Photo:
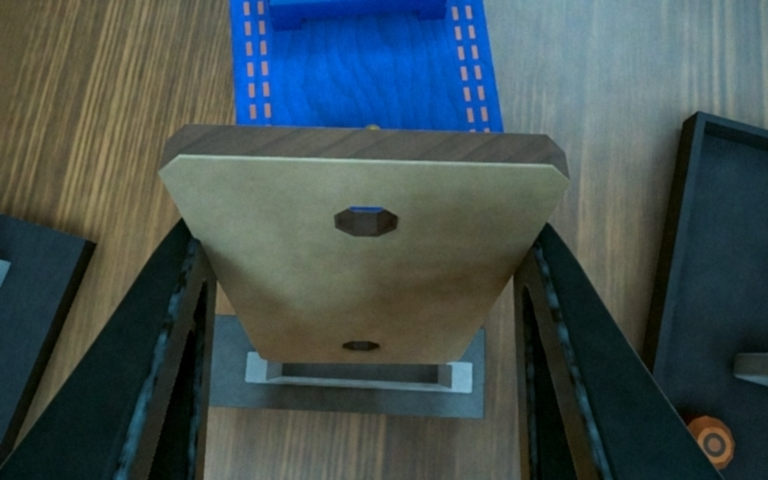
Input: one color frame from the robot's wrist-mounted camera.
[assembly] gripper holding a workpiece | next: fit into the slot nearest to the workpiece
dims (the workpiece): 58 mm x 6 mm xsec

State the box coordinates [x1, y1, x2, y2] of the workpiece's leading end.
[270, 343, 448, 364]
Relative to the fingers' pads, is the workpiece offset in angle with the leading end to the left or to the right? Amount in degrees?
0°
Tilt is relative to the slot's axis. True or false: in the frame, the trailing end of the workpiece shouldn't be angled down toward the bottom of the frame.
False
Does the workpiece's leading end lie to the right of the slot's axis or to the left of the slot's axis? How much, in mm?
0 mm
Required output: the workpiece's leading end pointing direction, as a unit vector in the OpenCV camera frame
[-0.05, 0.46, 0.88]
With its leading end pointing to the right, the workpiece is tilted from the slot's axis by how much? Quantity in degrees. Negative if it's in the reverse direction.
-1
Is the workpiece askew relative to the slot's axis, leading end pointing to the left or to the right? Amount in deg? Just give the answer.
1° left
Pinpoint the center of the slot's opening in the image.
(359, 372)
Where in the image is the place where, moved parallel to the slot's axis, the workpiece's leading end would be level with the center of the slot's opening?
(360, 354)
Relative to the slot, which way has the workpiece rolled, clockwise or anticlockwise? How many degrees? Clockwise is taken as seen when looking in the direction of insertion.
2° anticlockwise
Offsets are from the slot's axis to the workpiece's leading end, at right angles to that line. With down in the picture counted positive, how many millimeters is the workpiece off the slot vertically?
-6 mm
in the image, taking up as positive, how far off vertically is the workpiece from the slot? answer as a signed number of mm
+6 mm
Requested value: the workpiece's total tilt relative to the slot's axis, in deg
16
